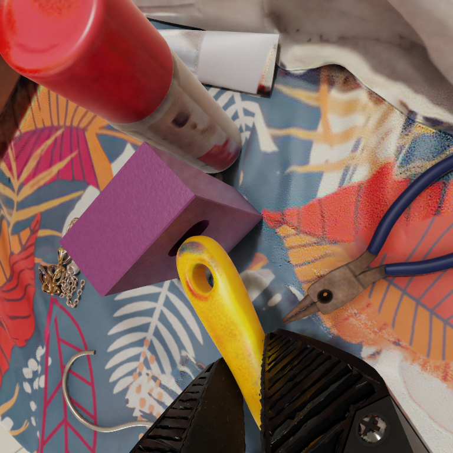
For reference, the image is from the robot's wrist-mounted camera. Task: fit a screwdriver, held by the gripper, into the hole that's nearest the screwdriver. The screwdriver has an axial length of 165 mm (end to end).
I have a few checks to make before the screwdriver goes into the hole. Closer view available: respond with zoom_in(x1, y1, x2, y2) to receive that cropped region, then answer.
zoom_in(100, 170, 350, 420)
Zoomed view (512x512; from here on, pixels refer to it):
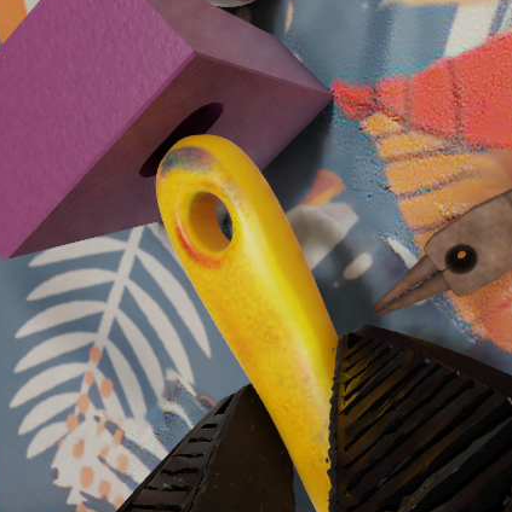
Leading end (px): (182, 138)
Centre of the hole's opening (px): (182, 140)
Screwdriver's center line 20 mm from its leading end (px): (233, 239)
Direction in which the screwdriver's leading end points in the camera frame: [-0.46, -0.85, 0.26]
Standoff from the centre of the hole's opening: 2.8 mm
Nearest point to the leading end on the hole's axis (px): (191, 150)
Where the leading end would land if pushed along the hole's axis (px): (172, 127)

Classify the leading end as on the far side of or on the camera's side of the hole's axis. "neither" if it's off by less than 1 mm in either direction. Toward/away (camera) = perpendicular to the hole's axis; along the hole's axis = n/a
Camera's side

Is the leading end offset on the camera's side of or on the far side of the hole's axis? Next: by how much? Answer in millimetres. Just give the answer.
10.2 mm to the camera's side

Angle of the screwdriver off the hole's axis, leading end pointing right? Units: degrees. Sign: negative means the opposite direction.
+14.6

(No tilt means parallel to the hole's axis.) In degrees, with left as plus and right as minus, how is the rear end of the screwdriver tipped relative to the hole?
+14.6°
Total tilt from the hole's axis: 14.6°
